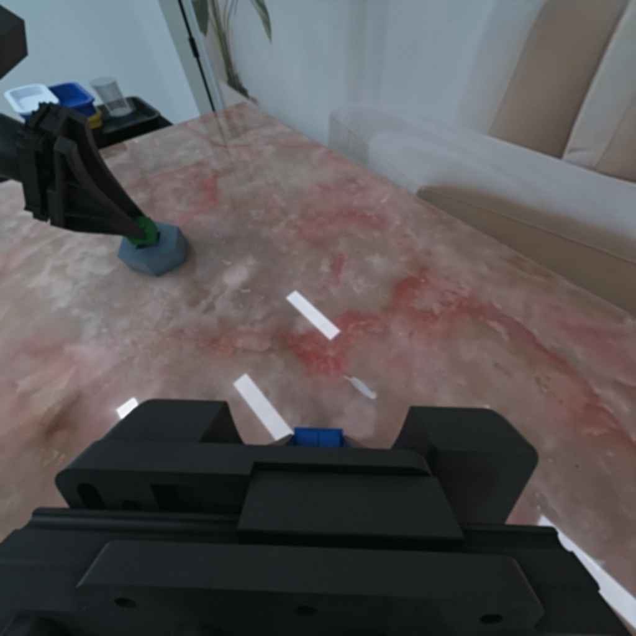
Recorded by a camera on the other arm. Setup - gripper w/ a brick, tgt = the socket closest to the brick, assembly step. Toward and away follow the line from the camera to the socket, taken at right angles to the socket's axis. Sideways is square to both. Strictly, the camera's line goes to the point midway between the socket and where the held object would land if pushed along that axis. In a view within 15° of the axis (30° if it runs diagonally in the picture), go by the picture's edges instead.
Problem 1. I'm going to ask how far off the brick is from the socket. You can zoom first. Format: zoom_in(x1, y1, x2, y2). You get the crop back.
zoom_in(120, 190, 220, 290)
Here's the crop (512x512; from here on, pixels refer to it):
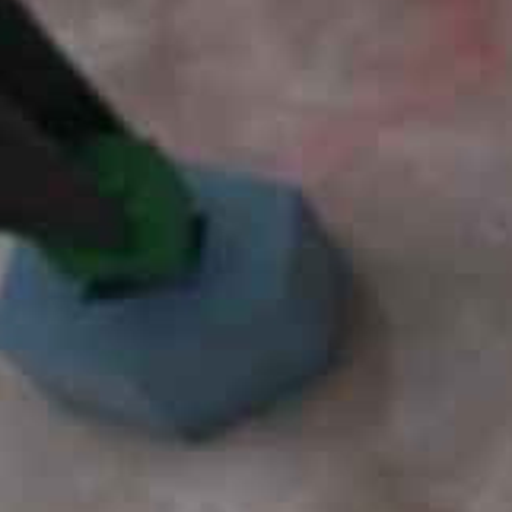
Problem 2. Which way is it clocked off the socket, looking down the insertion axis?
Counterclockwise
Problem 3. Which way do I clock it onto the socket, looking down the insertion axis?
Clockwise
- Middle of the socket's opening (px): (147,257)
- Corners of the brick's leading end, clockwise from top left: (76,208), (193,192), (188,265), (65,283)
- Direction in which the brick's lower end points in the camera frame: [-0.05, 0.49, 0.87]
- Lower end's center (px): (131,236)
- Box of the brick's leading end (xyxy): [65, 192, 193, 283]
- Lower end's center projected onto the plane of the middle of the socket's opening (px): (153,262)
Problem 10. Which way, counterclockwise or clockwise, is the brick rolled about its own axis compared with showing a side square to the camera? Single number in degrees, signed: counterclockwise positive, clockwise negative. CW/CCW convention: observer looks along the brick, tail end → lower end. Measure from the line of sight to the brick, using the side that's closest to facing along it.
-26
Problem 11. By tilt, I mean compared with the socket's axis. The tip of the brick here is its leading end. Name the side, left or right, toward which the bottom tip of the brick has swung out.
left
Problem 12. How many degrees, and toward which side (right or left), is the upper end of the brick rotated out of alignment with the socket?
3° to the right
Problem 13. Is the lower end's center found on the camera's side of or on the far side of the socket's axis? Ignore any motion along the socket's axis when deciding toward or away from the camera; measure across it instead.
Camera's side
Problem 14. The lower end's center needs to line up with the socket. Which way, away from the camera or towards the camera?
Away
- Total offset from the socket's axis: 3.5 mm
